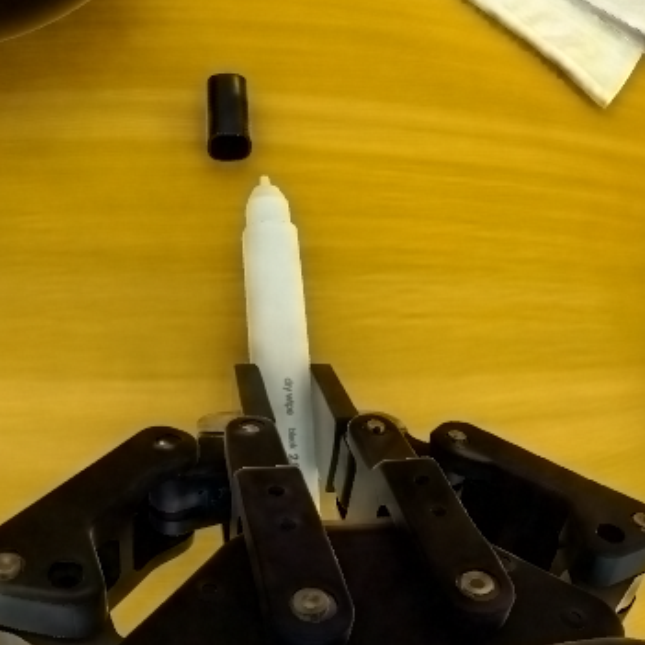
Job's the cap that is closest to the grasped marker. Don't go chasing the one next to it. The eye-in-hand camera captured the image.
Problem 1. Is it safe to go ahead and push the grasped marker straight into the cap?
No. Shift the grasped marker 12.2 mm to the left and 11.7 mm away from the viewer. Then push it straight in.
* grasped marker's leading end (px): (263, 176)
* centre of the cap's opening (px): (229, 147)
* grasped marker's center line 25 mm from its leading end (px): (269, 235)
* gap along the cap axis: 24.9 mm
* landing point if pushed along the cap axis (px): (259, 125)
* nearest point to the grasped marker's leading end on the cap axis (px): (231, 197)
